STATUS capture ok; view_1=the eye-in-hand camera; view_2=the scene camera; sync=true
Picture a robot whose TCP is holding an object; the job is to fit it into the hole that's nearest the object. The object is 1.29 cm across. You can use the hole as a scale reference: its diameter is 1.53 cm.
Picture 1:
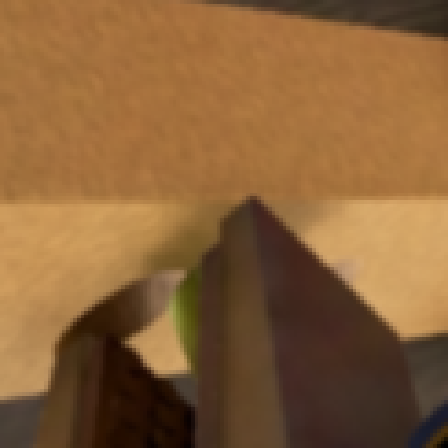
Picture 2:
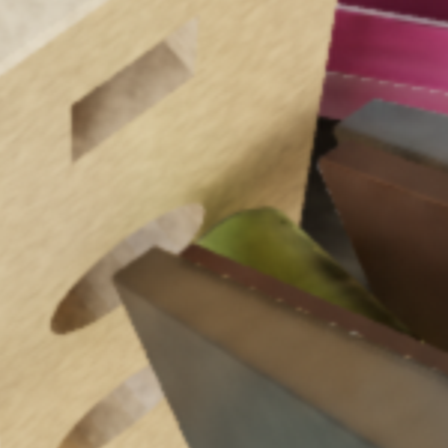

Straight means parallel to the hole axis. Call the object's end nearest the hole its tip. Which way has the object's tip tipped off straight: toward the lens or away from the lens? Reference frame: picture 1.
Away from the lens, by 15°.

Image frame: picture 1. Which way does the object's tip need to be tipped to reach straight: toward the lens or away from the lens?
Toward the lens, by 15°.

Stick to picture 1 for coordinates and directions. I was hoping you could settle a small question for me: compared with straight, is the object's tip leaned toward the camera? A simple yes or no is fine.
No

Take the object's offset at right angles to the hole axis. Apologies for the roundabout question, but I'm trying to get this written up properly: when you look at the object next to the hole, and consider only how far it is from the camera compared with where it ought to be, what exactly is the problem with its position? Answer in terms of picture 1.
It's too far from the camera

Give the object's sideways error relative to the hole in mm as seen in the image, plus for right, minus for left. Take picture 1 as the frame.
+11 mm

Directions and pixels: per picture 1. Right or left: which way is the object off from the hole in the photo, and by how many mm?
Right, 11 mm

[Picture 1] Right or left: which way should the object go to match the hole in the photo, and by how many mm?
Left, 11 mm

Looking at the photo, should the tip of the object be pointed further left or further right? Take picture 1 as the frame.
It should be pointed further left.

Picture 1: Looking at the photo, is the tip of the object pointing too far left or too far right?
It's pointing too far right.

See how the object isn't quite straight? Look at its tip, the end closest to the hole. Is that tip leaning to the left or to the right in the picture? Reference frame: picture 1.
Right
